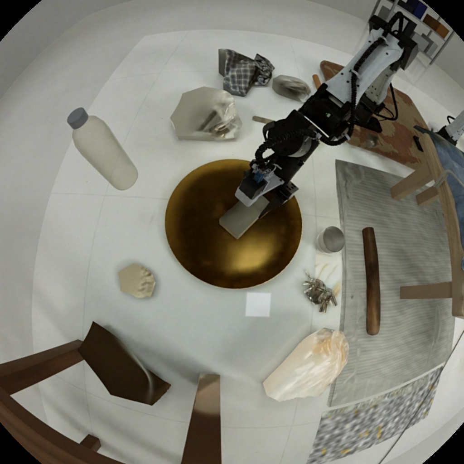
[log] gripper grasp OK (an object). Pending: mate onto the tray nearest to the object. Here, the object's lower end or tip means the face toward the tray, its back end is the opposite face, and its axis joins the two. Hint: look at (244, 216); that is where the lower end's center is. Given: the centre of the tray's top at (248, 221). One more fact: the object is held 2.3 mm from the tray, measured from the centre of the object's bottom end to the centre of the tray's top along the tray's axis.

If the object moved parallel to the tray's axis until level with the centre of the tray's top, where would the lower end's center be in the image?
(244, 216)
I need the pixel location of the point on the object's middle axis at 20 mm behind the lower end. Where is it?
(245, 212)
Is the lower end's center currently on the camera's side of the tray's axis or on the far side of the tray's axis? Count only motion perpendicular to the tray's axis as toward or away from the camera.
Far side
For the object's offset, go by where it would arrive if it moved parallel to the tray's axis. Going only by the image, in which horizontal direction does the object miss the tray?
Leftward
